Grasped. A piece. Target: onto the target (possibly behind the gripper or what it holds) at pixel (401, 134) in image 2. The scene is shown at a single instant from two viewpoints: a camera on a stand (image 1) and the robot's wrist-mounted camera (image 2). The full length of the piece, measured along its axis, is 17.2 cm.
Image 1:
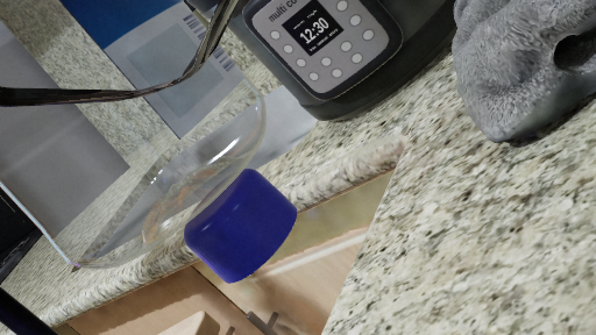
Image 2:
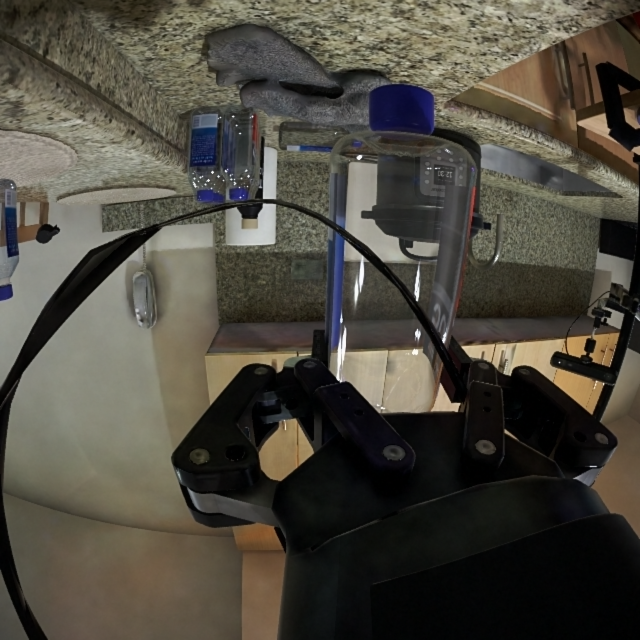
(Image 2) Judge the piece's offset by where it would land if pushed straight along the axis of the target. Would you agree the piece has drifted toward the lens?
Yes
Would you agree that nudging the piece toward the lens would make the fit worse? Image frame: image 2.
Yes
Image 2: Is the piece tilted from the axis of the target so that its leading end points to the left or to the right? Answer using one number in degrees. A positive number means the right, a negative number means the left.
2
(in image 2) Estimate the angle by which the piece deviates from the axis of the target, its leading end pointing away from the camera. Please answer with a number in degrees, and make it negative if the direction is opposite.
-8
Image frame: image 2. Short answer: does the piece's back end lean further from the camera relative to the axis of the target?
yes
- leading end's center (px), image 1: (193, 203)
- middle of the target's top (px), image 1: (213, 199)
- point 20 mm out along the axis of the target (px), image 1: (164, 153)
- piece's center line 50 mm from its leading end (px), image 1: (73, 67)
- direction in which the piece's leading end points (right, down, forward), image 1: [0.63, 0.76, 0.18]
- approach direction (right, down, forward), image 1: [0.68, 0.68, 0.29]
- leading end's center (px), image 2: (402, 139)
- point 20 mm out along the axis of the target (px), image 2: (401, 174)
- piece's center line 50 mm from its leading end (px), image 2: (395, 246)
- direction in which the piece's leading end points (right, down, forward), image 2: [0.02, -0.90, -0.43]
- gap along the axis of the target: 5.2 mm
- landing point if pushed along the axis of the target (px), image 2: (402, 129)
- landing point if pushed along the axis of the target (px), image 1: (206, 215)
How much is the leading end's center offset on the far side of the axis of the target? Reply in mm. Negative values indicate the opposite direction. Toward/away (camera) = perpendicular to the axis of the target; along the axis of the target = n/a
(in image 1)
-6.9
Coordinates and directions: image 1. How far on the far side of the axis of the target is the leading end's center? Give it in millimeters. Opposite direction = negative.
-6.9
